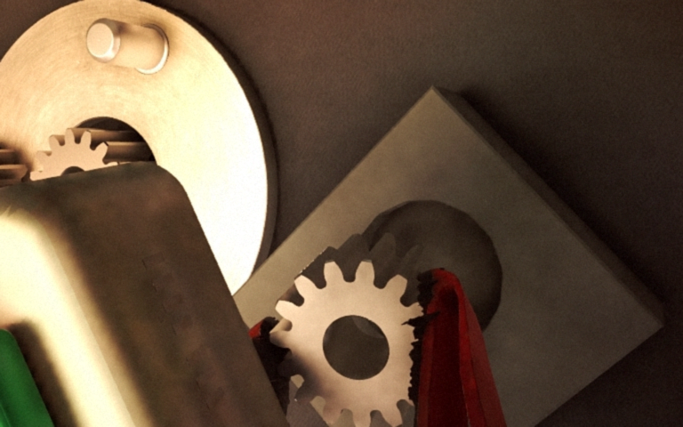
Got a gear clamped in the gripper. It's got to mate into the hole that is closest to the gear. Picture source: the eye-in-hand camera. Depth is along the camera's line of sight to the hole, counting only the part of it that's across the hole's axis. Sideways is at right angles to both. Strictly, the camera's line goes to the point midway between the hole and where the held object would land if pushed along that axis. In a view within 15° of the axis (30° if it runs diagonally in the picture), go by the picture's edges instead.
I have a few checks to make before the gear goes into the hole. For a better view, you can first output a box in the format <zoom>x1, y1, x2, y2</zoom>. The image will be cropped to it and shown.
<zoom>240, 117, 550, 427</zoom>
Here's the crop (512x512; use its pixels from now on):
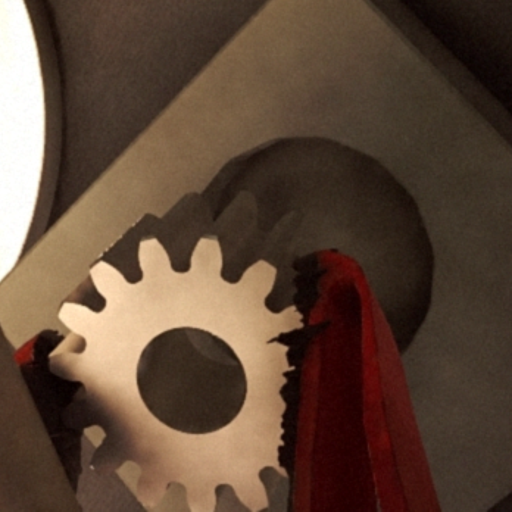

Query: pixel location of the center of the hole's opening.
(304, 264)

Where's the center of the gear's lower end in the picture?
(229, 319)

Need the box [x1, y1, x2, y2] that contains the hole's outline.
[184, 137, 432, 390]

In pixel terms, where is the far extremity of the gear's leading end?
(125, 381)

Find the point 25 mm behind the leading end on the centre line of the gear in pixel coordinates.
(191, 379)

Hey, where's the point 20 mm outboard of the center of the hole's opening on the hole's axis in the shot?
(267, 285)

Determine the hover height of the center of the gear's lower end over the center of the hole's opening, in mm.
18.8 mm

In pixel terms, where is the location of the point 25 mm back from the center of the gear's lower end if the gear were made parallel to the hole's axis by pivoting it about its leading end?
(168, 355)

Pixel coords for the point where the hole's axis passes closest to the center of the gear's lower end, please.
(270, 284)

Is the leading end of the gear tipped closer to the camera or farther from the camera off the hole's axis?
farther

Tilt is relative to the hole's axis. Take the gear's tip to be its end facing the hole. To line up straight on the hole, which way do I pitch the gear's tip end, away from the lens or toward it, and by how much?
Toward the lens, 2.3°

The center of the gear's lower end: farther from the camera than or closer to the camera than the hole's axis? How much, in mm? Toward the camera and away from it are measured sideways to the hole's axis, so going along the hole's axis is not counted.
farther, 8.9 mm

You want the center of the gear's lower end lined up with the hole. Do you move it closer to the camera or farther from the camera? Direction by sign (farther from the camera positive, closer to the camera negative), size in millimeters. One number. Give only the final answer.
-8.9

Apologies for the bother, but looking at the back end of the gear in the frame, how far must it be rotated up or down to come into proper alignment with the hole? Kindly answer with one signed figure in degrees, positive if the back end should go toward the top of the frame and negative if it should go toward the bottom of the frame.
+10.4°

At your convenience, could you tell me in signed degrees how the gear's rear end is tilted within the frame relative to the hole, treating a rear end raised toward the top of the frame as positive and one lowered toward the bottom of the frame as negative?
-10.4°
